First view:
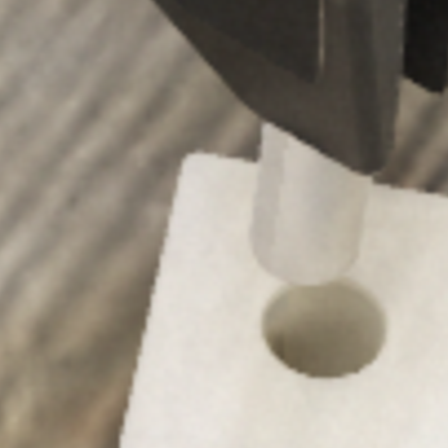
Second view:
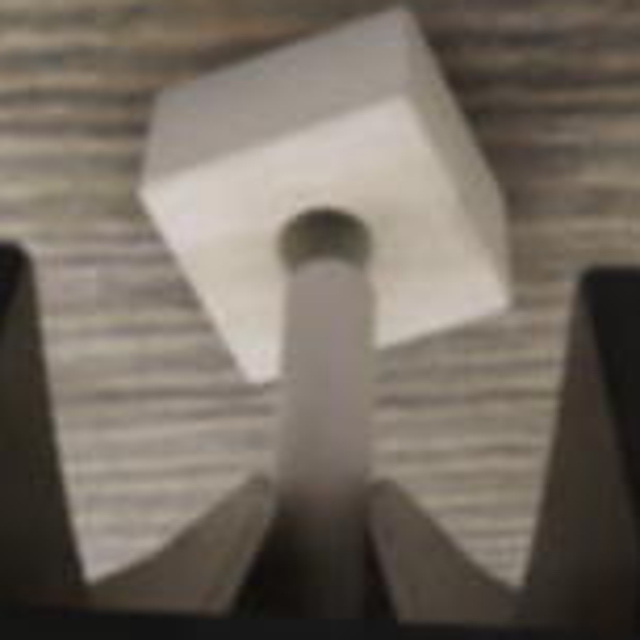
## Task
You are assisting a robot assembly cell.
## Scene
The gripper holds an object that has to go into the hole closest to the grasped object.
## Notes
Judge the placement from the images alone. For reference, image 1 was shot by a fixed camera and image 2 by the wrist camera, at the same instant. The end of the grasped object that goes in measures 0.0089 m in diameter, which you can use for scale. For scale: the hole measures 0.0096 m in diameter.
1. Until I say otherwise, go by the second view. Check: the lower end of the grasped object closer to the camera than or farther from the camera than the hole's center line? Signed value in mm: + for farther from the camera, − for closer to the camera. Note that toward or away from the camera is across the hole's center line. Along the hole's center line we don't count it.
-3.0

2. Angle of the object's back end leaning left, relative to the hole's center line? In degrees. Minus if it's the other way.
0

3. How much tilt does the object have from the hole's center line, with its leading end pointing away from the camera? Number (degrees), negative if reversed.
-1

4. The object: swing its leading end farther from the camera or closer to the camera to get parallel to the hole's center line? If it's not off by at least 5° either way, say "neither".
neither
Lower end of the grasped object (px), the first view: (304, 243)
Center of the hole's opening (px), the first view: (324, 324)
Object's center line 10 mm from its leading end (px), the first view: (313, 171)
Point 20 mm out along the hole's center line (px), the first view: (340, 179)
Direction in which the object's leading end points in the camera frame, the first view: [-0.12, 0.55, 0.83]
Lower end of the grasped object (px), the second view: (330, 289)
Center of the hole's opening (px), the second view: (326, 249)
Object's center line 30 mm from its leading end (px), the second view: (316, 592)
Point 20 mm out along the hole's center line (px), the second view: (317, 419)
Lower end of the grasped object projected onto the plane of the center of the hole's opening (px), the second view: (333, 227)
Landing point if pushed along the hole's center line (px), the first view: (299, 300)

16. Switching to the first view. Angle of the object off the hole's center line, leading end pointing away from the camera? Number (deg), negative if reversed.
1
